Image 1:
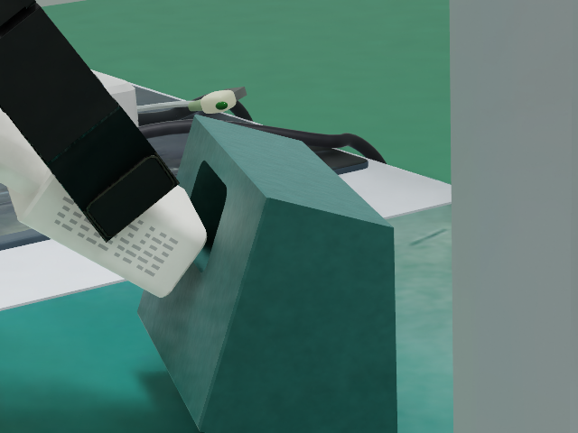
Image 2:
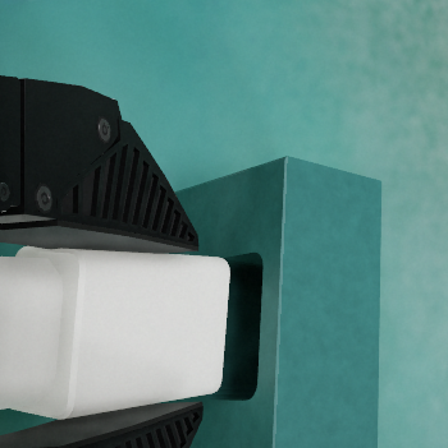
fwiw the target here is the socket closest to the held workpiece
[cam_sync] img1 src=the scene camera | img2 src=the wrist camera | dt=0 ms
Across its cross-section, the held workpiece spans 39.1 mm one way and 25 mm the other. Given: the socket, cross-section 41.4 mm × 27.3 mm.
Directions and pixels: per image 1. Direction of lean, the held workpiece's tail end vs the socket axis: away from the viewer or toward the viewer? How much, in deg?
toward, 10°
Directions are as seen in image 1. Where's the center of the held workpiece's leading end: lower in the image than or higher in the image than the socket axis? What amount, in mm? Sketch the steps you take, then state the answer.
Leading end at (174, 243), socket at (202, 215)
Gap along the axis ≈ 5.6 mm
Pushed straight in, it lands at (192, 247)
Its miss has a component of 34.1 px toward the bottom of the picture
Scale that way ≈ 3.29 px/mm
Offset = 34.1 / 3.29 = 10.4 mm
=> lower, 10.4 mm
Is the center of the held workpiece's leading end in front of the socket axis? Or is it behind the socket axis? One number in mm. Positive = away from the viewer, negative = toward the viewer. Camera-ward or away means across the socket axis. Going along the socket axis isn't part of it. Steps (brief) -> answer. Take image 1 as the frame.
Image 1: leading end at (174, 243), socket at (202, 215)
Image 2: leading end at (195, 322), socket at (232, 326)
Let g be the gap along the axis, d the offset away from image 1's camera, and s the offset downward in image 1
s ≈ 10.3 mm
In image 1 it looks 6.3 mm out along the axis: 0.97 g + 0.25 d = 6.3
In image 2 it looks -0.4 mm across the axis (down is positive): -0.95 d + 0.3 s = -0.4
Solving: g = 5.5 mm, d = 3.7 mm
=> 3.7
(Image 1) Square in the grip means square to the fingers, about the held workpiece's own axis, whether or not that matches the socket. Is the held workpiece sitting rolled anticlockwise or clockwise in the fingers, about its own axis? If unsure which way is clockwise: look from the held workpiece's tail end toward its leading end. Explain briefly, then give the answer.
Across its leading end, its midline runs from (151, 276) to (198, 211)
Square in the fingers, that would run from (152, 278) to (196, 209)
So it's rolled about 8° clockwise
=> clockwise
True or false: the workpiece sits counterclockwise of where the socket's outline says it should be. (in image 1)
False.
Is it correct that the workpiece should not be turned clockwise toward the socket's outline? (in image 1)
Yes
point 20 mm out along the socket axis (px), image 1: (139, 200)
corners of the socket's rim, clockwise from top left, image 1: (202, 156), (229, 189), (203, 276), (178, 239)
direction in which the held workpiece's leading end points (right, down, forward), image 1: [0.78, 0.46, 0.44]
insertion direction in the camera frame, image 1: [0.93, 0.22, 0.29]
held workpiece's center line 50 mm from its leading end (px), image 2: (47, 330)
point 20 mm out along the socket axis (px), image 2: (168, 321)
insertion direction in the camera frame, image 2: [0.69, 0.16, 0.70]
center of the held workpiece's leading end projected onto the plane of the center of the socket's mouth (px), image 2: (211, 323)
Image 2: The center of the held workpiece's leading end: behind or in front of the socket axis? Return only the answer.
behind
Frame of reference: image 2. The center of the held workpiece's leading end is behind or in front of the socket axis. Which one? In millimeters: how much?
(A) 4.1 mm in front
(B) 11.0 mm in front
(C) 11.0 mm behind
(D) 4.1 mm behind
C
